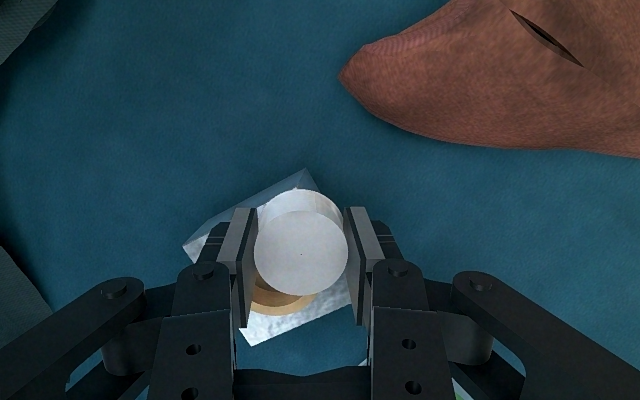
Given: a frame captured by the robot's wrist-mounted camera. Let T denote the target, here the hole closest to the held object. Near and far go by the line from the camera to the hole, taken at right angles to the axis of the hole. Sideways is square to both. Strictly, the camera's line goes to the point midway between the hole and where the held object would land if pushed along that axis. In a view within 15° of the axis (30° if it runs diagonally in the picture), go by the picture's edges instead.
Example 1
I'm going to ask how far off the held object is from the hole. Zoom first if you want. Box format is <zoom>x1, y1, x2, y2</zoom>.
<zoom>140, 40, 440, 340</zoom>
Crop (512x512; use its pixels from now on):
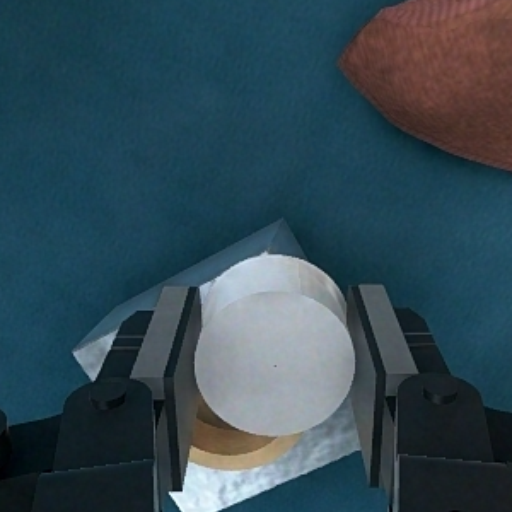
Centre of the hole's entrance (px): (222, 390)
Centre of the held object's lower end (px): (275, 328)
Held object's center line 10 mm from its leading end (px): (275, 347)
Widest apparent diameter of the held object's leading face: 151 px
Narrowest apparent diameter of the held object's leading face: 141 px
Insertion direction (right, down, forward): [0.08, -0.30, 0.95]
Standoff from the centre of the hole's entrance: 0.0029 m
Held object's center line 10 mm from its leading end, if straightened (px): (269, 347)
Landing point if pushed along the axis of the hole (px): (277, 323)

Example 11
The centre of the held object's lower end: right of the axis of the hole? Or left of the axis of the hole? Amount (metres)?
0.0060 m right

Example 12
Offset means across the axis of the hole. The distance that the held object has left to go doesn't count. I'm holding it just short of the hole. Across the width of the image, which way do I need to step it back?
To the left.

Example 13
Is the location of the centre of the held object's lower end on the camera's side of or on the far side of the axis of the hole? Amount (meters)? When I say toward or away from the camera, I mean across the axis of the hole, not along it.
0.0202 m to the camera's side

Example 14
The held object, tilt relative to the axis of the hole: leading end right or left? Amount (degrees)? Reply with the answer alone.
7 deg left

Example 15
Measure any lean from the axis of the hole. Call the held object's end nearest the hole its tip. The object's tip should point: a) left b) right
b
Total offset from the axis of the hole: 0.0211 m
